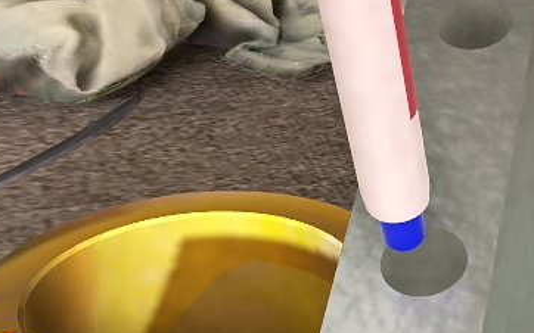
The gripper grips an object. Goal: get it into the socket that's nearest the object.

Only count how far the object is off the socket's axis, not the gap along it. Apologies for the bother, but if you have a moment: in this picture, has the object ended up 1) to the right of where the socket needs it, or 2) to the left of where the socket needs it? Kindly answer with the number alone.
2
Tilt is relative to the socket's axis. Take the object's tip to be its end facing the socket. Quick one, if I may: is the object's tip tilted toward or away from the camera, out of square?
Toward
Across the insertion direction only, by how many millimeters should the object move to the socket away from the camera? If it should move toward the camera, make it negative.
-3.1 mm
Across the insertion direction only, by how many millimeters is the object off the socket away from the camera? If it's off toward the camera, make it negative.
+3.1 mm
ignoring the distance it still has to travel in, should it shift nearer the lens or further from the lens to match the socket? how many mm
nearer the lens, 3.1 mm
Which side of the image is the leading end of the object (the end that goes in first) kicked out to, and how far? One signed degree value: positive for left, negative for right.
1.7°
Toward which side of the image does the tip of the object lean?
Left
